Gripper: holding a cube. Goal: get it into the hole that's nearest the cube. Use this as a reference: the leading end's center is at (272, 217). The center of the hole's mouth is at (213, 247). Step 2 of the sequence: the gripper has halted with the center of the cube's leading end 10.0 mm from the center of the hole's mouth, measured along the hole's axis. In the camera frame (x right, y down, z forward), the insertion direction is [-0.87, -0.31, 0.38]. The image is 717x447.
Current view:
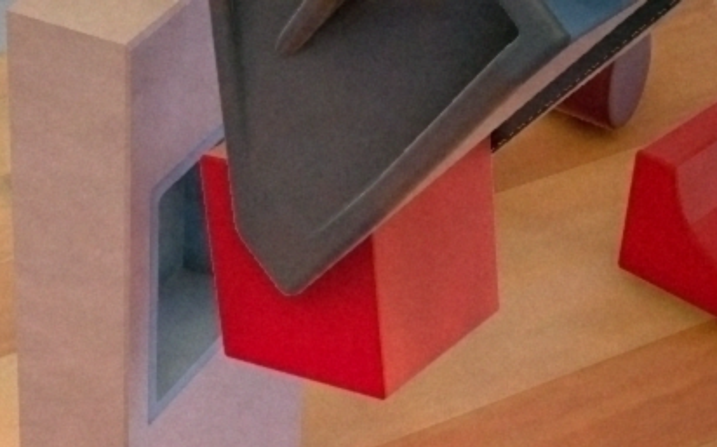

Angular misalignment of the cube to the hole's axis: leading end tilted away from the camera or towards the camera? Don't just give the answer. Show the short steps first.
If it were straight, the cube would be seen about 69° from end-on
It's seen about 54° from end-on
Its back end leans 69 - 54 = 15° towards the camera, so its leading end points away from the camera
So: Away
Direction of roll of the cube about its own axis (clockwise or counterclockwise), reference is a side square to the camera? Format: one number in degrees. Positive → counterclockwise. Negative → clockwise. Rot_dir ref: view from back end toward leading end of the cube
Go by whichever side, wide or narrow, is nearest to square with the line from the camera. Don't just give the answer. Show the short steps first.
Across its leading end, its midline runs from (262, 115) to (283, 314)
Square to the camera, that would run from (298, 109) to (247, 324)
So it's rolled about 32° counterclockwise
So: 32
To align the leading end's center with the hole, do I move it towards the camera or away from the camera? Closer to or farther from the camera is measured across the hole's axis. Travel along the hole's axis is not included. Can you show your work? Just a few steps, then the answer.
Leading end at (272, 217), hole at (213, 247)
Gap along the axis ≈ 10.0 mm
Pushed straight in, it lands at (210, 197)
Its miss has a component of 18.3 px towards the camera
Scale that way ≈ 2.67 px/mm
Offset = 18.3 / 2.67 = 6.9 mm
So: Away
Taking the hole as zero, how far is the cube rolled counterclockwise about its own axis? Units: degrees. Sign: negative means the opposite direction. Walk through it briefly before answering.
Across its leading end, its midline runs from (262, 115) to (283, 314)
Matched to the hole, that would run from (259, 117) to (286, 312)
So it's rolled about 2° clockwise
So: -2
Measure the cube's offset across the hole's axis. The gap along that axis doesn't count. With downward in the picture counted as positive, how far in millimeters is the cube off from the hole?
-6.7 mm
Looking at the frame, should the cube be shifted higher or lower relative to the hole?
Lower
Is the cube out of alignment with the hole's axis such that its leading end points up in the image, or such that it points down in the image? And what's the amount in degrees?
3 degrees down
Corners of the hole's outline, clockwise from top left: (159, 197), (271, 91), (261, 291), (155, 405)
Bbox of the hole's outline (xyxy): [155, 91, 271, 405]
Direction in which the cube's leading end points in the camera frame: [-0.77, -0.23, 0.60]
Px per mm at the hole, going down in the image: 6.8
